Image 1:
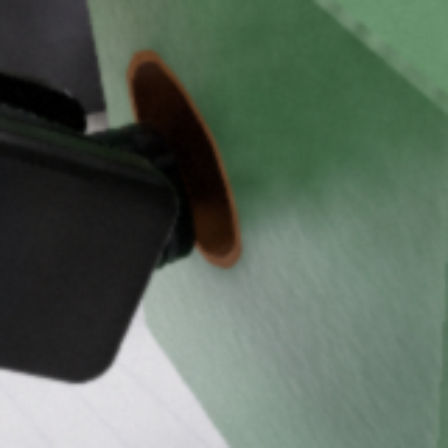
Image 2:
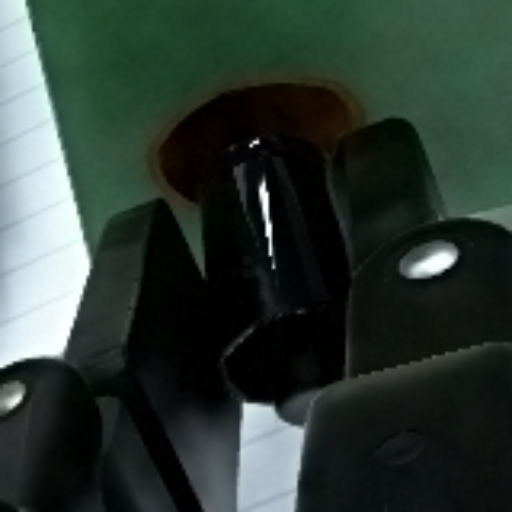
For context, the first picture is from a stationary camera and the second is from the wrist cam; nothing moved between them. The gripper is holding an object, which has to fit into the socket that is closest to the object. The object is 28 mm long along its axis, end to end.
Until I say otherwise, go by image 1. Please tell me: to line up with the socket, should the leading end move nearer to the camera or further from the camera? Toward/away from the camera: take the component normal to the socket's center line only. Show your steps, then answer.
Image 1: leading end at (166,188), socket at (181,160)
Image 2: leading end at (264,177), socket at (257,148)
Let g be the gap along the axis, d the offset away from image 1's camera, and s the offset downward in image 1
s ≈ 2.0 mm
In image 1 it looks 2.6 mm out along the axis: 0.96 g + 0.29 d = 2.6
In image 2 it looks -0.2 mm across the axis (right is positive): -0.8 d + 0.6 s = -0.2
Solving: g = 2.2 mm, d = 1.7 mm
Answer: Nearer
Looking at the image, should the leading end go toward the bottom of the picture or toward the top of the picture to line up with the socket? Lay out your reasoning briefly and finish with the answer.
Leading end at (166,188), socket at (181,160)
Gap along the axis ≈ 2.1 mm
Pushed straight in, it lands at (184,180)
Its miss has a component of 19.4 px toward the bottom of the picture
Scale that way ≈ 9.68 px/mm
Offset = 19.4 / 9.68 = 2.0 mm
Answer: Up
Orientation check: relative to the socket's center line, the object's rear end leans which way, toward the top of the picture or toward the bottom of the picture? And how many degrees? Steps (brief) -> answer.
Leading end at (166,188)
10 mm back along its center line: (77,218)
If it were straight, that would be at (79,225)
The difference has a component of 7.1 px toward the top of the picture
At about 9.76 px/mm, that's 7.1 / 9.76 = 0.7 mm
Its rear end leans asin(0.7 / 10) = 4° that way, so its leading end points toward the bottom of the picture
Answer: Up, 4 degrees
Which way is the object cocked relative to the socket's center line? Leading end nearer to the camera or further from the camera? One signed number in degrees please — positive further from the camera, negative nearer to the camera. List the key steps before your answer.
Leading end at (166,188)
10 mm back along its center line: (77,218)
If it were straight, that would be at (79,225)
The difference has a component of 0.5 px nearer to the camera
At about 1.95 px/mm, that's 0.5 / 1.95 = 0.3 mm
Its rear end leans asin(0.3 / 10) = 2° that way, so its leading end points further from the camera
Answer: +2
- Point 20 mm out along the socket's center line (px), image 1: (3,235)
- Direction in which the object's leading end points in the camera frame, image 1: [0.93, -0.31, 0.18]
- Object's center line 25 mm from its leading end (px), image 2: (314,378)
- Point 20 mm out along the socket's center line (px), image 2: (303,308)
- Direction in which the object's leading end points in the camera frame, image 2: [-0.09, -0.71, 0.70]
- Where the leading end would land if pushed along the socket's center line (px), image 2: (259,162)
